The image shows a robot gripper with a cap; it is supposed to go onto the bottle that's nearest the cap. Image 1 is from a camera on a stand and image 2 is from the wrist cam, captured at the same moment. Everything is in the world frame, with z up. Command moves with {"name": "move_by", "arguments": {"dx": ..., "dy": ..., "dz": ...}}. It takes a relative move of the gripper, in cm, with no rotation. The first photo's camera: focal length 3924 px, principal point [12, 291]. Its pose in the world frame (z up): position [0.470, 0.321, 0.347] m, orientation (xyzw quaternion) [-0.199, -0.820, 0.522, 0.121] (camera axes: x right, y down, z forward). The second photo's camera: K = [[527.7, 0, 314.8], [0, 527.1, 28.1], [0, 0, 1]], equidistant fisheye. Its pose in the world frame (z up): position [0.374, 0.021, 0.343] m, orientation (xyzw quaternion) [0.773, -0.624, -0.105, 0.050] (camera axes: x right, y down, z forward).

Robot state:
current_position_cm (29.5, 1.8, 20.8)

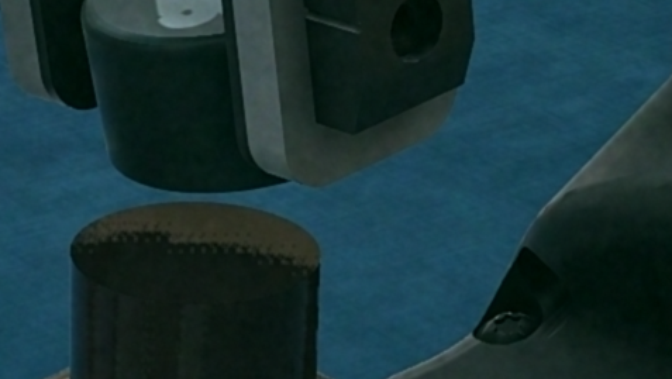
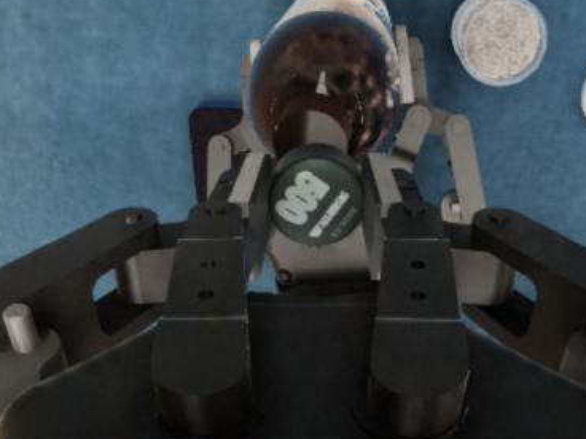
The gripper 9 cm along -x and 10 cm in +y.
{"name": "move_by", "arguments": {"dx": -9.0, "dy": 10.0, "dz": 0.0}}
